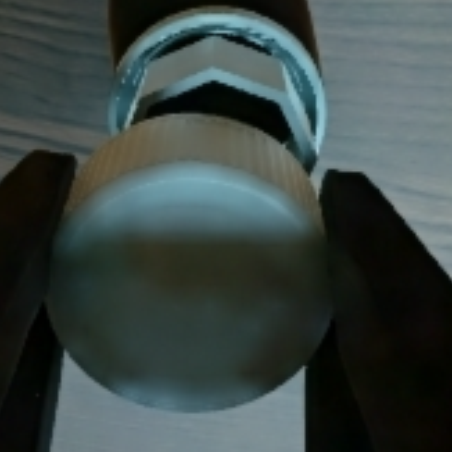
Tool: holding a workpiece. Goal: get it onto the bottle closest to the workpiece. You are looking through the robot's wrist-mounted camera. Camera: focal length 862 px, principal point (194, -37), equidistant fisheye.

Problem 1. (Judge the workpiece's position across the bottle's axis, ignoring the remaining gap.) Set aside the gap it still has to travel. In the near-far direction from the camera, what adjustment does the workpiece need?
Move it nearer the camera.
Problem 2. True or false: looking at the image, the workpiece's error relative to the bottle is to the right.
False
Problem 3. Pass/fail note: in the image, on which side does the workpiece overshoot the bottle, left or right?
Left
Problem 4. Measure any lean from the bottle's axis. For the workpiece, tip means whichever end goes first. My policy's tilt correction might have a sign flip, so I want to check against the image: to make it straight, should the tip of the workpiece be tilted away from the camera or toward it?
The tip should be tilted toward the camera.
